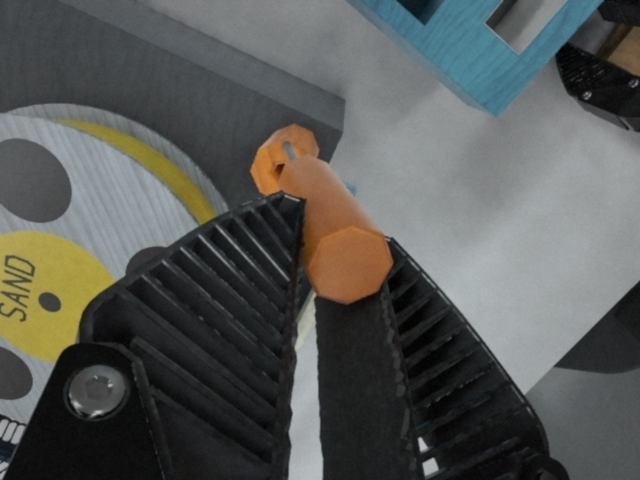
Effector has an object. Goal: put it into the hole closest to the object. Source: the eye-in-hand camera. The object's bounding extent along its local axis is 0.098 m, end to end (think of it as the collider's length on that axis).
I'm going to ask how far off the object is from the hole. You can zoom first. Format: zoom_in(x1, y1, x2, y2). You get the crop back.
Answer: zoom_in(210, 50, 350, 190)
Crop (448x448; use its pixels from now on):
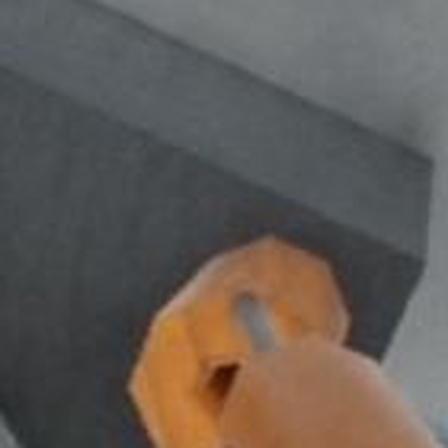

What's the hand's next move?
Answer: Swing the object's tail end 13.8 degrees to the left, pivoting on its leading end. Shift the object 3 mm to the left and 11 mm toward the bottom of the picture. Then guide it straight in.

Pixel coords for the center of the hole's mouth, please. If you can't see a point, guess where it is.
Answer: [227, 390]

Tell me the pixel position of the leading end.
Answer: [243, 304]

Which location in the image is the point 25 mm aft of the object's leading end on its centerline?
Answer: [270, 355]

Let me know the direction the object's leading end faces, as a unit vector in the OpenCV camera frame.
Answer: [-0.18, -0.40, 0.90]

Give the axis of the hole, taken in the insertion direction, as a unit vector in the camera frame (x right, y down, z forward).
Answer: [0.06, -0.39, 0.92]

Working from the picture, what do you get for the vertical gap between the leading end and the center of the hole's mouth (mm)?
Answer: 3

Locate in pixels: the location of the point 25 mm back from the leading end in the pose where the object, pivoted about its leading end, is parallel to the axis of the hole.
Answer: [209, 352]

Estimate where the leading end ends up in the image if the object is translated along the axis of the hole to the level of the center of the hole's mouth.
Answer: [246, 299]
